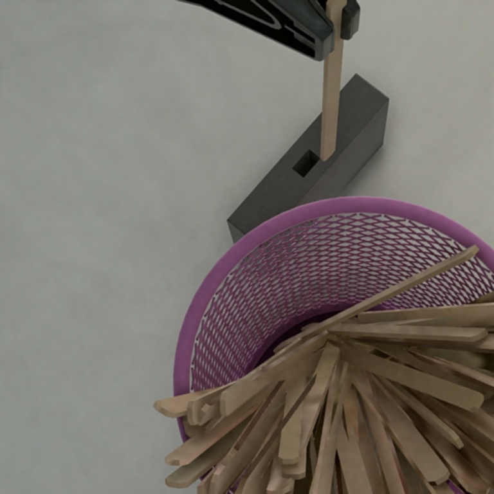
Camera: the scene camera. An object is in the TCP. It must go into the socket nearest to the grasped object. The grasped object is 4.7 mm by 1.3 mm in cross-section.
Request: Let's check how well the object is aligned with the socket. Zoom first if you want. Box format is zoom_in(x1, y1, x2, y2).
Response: zoom_in(260, 120, 400, 260)
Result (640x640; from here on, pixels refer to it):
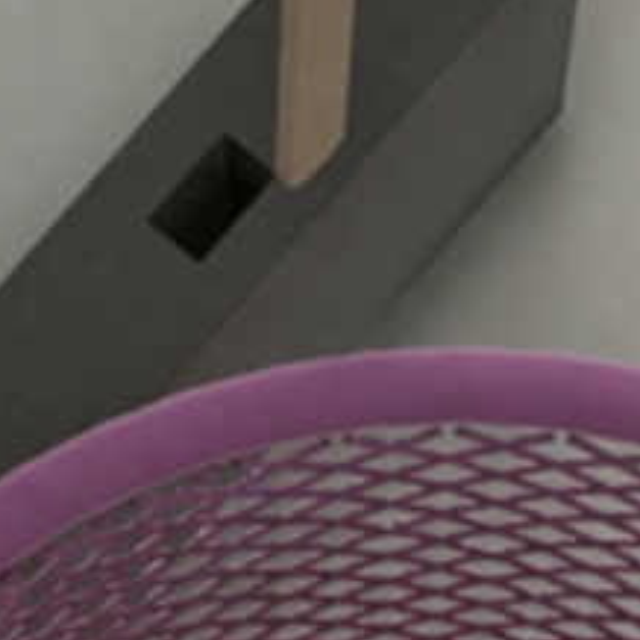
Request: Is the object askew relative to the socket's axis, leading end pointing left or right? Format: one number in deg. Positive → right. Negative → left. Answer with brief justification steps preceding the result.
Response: Leading end at (309, 162)
20 mm back along its center line: (315, 62)
If it were straight, that would be at (309, 52)
The difference has a component of 5.1 px right
At about 17.27 px/mm, that's 5.1 / 17.27 = 0.3 mm
Its top leans asin(0.3 / 20) = 1° that way, so its leading end points left
Answer: -1
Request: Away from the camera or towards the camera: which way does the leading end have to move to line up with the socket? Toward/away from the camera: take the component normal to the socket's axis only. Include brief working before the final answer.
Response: Leading end at (309, 162), socket at (212, 197)
Gap along the axis ≈ 24.4 mm
Pushed straight in, it lands at (308, 280)
Its miss has a component of 85.6 px towards the camera
Scale that way ≈ 14.53 px/mm
Offset = 85.6 / 14.53 = 5.9 mm
Answer: away
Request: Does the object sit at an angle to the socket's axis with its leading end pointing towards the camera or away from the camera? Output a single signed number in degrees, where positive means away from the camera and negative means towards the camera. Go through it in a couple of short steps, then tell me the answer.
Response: Leading end at (309, 162)
20 mm back along its center line: (315, 62)
If it were straight, that would be at (309, 52)
The difference has a component of 10.7 px towards the camera
At about 16.38 px/mm, that's 10.7 / 16.38 = 0.7 mm
Its top leans asin(0.7 / 20) = 2° that way, so its leading end points away from the camera
Answer: 2
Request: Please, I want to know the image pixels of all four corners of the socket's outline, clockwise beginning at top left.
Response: (224, 131), (278, 173), (199, 264), (145, 221)
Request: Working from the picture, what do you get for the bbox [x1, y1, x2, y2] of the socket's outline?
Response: [145, 131, 278, 264]
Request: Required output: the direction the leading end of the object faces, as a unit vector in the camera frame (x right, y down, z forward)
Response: [0.05, 0.21, 0.98]
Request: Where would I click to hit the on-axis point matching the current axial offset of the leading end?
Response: (205, 74)
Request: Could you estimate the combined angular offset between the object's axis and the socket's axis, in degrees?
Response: 2°
